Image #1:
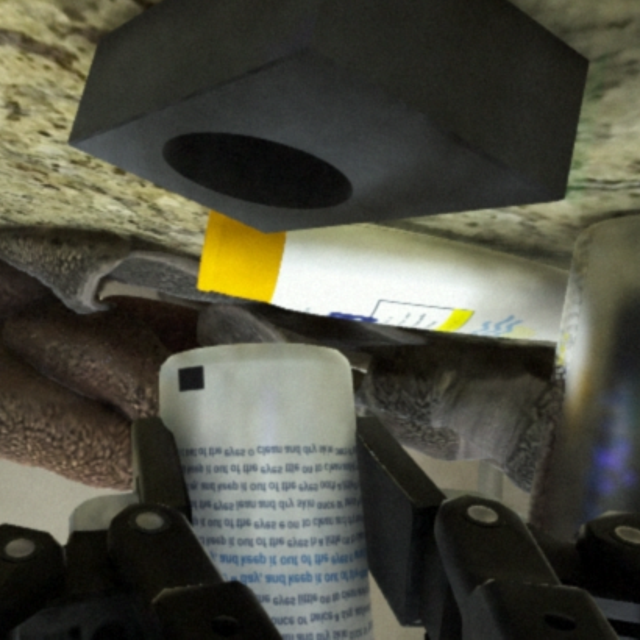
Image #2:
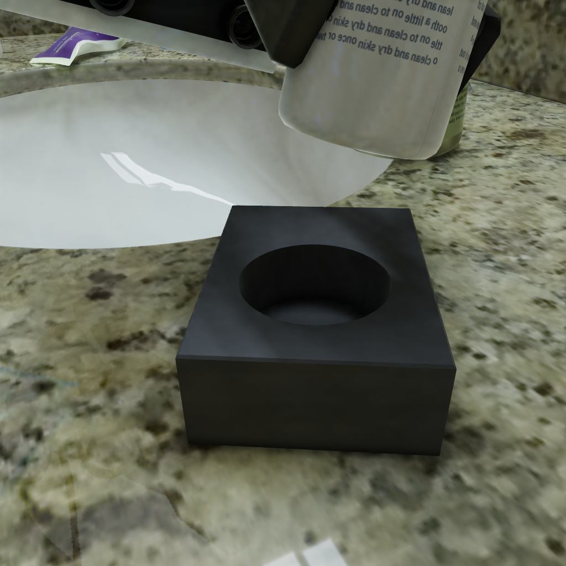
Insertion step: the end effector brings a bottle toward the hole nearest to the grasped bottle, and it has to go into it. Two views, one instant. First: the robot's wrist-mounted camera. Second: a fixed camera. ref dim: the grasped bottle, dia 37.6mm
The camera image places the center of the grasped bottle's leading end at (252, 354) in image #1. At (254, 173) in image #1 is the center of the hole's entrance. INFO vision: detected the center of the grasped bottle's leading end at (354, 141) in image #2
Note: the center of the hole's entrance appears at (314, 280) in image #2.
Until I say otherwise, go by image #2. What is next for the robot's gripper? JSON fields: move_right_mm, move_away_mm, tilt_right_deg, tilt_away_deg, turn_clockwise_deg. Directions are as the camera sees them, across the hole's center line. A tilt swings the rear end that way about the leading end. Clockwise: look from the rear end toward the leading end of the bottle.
{"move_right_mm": -8.5, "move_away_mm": -2.6, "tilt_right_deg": -12, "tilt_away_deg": -11, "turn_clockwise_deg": 0}
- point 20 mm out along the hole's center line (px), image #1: (231, 265)
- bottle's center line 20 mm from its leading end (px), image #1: (258, 456)
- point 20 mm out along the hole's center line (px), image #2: (315, 209)
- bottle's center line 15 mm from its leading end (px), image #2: (372, 73)
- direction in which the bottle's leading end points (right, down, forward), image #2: [-0.22, 0.91, 0.36]
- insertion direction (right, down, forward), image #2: [0.01, 0.85, 0.53]
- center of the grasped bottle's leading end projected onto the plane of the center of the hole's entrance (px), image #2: (347, 276)
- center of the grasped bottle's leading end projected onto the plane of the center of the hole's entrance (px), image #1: (293, 187)
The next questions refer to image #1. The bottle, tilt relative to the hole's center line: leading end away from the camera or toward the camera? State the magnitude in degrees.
1.5° away
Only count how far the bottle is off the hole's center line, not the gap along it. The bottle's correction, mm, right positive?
-8.3 mm
